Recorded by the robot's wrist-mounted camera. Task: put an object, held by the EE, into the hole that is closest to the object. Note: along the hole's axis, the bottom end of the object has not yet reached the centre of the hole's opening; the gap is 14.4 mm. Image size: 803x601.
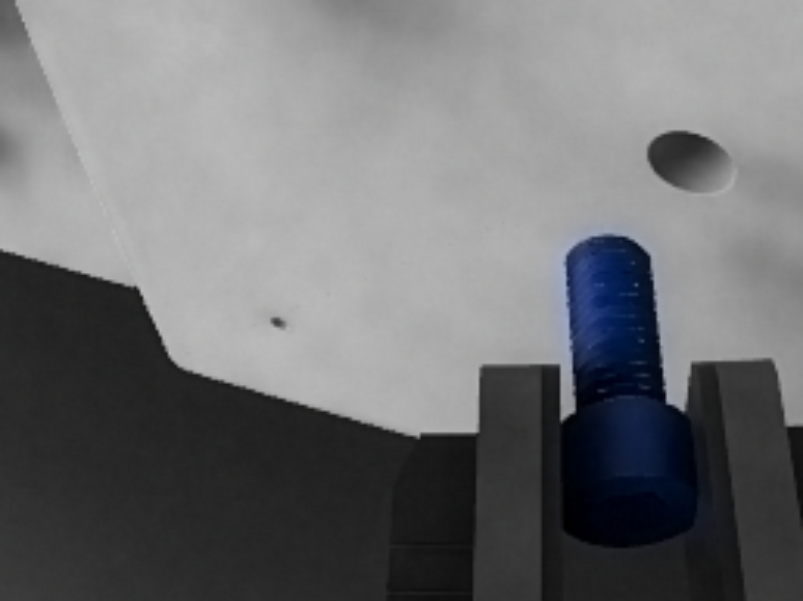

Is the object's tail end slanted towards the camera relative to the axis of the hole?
yes
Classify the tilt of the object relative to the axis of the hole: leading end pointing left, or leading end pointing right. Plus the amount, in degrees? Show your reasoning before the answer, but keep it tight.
Leading end at [607, 260]
20 mm back along its center line: [623, 436]
If it were straight, that would be at [539, 431]
The difference has a component of 79.8 px right
At about 11.31 px/mm, that's 79.8 / 11.31 = 7.1 mm
Its tail end leans asin(7.1 / 20) = 21° that way, so its leading end points left
Answer: left, 21°
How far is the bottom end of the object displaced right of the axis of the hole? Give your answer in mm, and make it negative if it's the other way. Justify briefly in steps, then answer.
Leading end at [607, 260], hole at [691, 164]
Gap along the axis ≈ 14.4 mm
Pushed straight in, it lands at [650, 153]
Its miss has a component of 41.7 px left
Scale that way ≈ 9.81 px/mm
Offset = 41.7 / 9.81 = 4.3 mm
Answer: -4.3
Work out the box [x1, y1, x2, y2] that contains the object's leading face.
[564, 232, 651, 287]
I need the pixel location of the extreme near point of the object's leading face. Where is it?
[616, 232]
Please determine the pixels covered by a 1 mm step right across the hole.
9.8
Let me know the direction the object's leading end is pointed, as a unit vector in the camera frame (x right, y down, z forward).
[-0.06, -0.79, 0.61]
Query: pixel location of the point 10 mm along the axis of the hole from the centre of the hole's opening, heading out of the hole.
[663, 237]
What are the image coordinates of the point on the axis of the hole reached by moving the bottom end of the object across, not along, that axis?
[650, 272]
